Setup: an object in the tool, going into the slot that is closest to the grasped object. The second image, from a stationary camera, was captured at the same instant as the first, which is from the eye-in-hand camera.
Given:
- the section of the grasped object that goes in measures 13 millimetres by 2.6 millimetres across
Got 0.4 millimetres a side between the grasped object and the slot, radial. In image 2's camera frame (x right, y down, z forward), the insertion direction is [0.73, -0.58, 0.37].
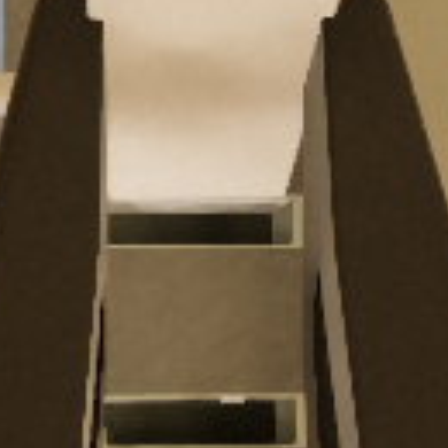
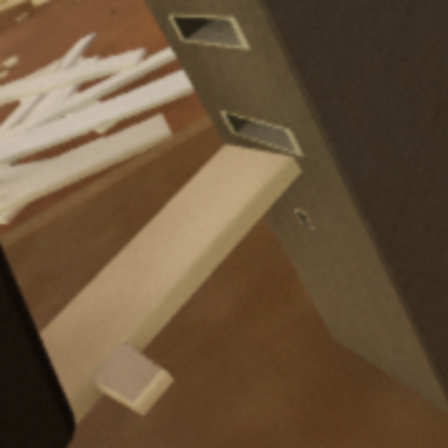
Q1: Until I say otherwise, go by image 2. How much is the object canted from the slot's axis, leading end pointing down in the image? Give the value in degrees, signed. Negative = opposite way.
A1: -7
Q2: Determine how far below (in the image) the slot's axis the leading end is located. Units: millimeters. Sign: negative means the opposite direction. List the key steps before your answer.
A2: Leading end at (262, 155), slot at (258, 131)
Gap along the axis ≈ 1.2 mm
Pushed straight in, it lands at (269, 150)
Its miss has a component of 21.2 px down in the image
Scale that way ≈ 8.1 px/mm
Offset = 21.2 / 8.1 = 2.6 mm
Final answer: 2.6
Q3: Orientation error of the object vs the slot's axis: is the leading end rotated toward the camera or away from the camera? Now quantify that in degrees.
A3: away, 3°
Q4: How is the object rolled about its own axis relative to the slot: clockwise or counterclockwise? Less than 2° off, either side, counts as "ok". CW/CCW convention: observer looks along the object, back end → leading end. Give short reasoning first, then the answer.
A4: Across its leading end, its midline runs from (257, 148) to (267, 163)
Matched to the slot, that would run from (257, 148) to (267, 163)
So it's rolled about 0°
Final answer: ok
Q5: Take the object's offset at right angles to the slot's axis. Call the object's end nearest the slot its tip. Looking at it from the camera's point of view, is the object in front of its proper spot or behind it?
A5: behind
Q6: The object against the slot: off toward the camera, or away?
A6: away
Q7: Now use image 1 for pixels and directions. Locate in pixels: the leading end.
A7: (196, 180)
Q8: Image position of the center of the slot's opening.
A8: (198, 221)
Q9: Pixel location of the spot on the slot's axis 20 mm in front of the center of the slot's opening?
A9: (233, 192)
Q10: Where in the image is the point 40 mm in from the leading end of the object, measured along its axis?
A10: (200, 43)
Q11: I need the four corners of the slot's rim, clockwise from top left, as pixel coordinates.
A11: (103, 198), (292, 198), (293, 244), (104, 244)
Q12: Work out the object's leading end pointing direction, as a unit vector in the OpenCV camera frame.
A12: [0.00, 0.24, 0.97]
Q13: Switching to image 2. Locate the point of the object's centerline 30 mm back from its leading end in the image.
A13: (83, 348)
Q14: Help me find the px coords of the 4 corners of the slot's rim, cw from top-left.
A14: (224, 112), (285, 129), (297, 153), (235, 133)
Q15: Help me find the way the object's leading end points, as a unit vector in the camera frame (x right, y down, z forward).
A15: [0.63, -0.66, 0.41]
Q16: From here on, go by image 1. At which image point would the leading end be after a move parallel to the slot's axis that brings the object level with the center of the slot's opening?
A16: (194, 182)
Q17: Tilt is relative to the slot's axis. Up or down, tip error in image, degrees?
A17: Down 5°
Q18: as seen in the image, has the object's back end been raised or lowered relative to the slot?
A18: it's been raised.
